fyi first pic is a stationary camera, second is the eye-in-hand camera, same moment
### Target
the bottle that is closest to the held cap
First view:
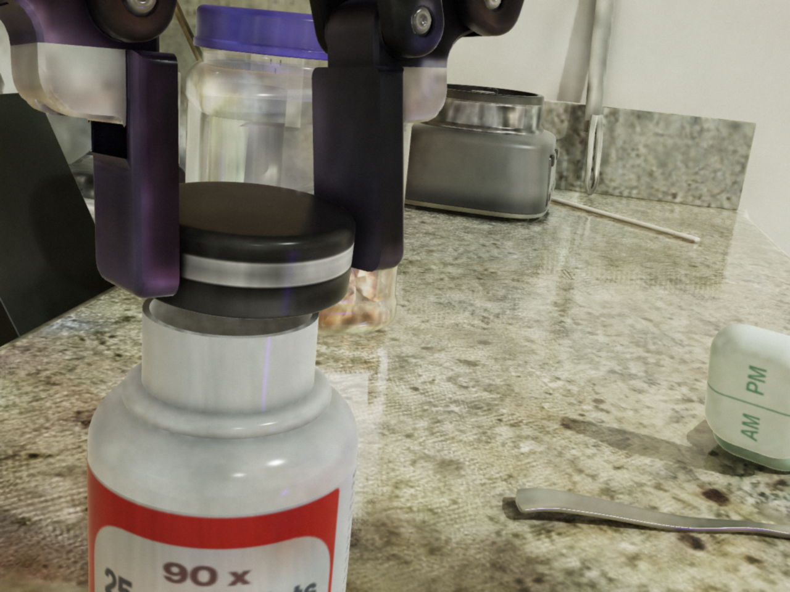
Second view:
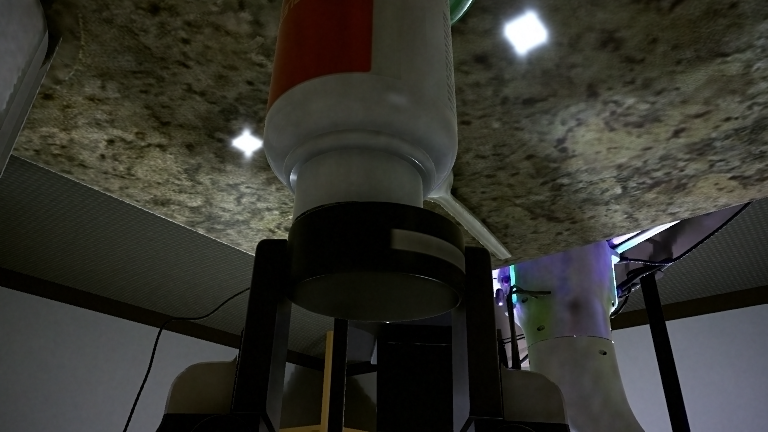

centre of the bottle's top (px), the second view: (357, 234)
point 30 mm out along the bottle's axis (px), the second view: (351, 360)
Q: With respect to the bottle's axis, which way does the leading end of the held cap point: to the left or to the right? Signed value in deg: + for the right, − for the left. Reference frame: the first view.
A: -1
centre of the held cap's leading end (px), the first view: (242, 279)
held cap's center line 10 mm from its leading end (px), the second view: (375, 281)
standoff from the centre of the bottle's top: 3.5 mm
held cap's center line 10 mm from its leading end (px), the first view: (246, 229)
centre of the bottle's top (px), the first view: (232, 307)
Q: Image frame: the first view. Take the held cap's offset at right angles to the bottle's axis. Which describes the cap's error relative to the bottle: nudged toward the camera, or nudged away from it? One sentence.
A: It's nudged away from the camera.
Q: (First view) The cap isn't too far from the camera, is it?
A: Yes, it is.
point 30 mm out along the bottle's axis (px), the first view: (238, 142)
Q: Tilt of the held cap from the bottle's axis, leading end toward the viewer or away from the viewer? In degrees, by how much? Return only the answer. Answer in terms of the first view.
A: 3 degrees away
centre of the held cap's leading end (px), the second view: (376, 239)
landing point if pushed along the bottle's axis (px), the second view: (376, 226)
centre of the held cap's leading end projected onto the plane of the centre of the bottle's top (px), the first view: (242, 297)
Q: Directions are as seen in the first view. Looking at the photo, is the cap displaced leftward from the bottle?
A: No
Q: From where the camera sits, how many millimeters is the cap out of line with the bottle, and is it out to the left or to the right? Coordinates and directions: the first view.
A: 1.8 mm, to the right
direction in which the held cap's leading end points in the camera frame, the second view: [0.02, -0.90, 0.43]
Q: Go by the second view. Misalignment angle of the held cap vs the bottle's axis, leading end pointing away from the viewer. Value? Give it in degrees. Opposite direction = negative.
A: -3
